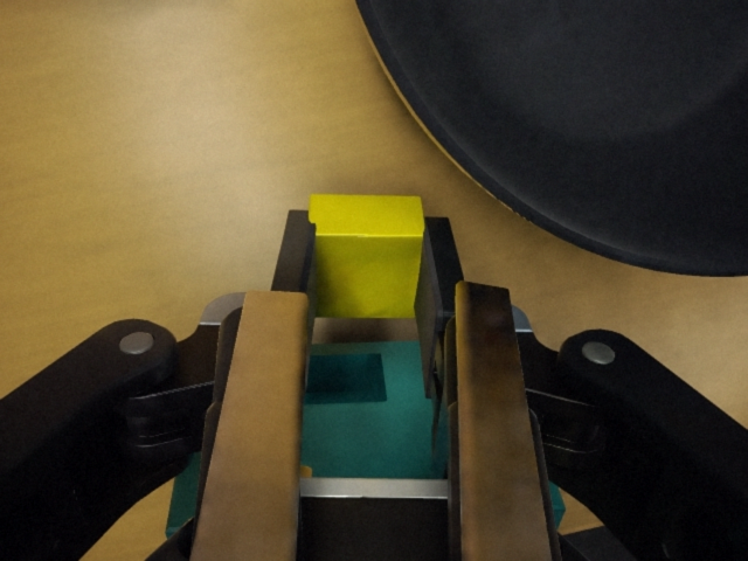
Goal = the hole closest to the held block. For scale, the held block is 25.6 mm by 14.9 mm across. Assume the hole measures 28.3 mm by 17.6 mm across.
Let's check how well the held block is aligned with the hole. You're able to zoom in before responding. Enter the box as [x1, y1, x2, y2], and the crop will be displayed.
[190, 130, 550, 490]
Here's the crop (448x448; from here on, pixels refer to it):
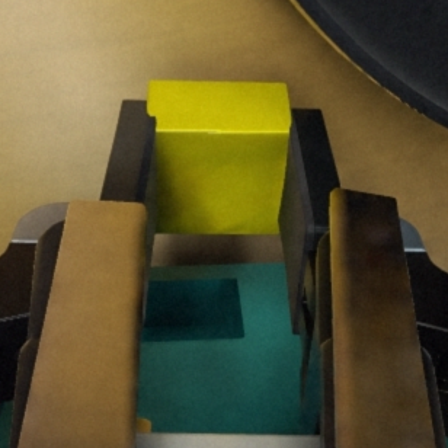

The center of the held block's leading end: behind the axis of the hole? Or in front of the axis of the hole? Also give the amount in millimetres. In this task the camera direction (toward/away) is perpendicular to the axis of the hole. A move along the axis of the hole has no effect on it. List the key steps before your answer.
Leading end at [213, 208], hole at [176, 309]
Gap along the axis ≈ 26.7 mm
Pushed straight in, it lands at [209, 299]
Its miss has a component of 10.1 px away from the viewer
Scale that way ≈ 3.39 px/mm
Offset = 10.1 / 3.39 = 3.0 mm
Answer: Behind, 3.0 mm

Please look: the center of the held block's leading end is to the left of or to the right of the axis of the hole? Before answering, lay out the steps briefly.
Leading end at [213, 208], hole at [176, 309]
Gap along the axis ≈ 26.7 mm
Pushed straight in, it lands at [209, 299]
Its miss has a component of 32.8 px to the right
Scale that way ≈ 4.55 px/mm
Offset = 32.8 / 4.55 = 7.2 mm
Answer: Right

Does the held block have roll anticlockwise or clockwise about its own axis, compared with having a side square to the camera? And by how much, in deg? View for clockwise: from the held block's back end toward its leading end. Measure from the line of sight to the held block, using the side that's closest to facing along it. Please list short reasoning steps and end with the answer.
Across its leading end, its midline runs from [149, 207] to [276, 208]
Square to the camera, that would run from [149, 204] to [277, 211]
So it's rolled about 3° anticlockwise
Answer: Anticlockwise, 3 degrees

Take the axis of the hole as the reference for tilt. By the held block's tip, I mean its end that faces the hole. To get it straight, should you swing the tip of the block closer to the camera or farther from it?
closer

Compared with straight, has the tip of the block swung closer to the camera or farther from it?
farther
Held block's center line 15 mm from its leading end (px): [216, 151]
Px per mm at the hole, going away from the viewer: 3.4
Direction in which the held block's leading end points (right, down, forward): [-0.05, 0.72, 0.69]
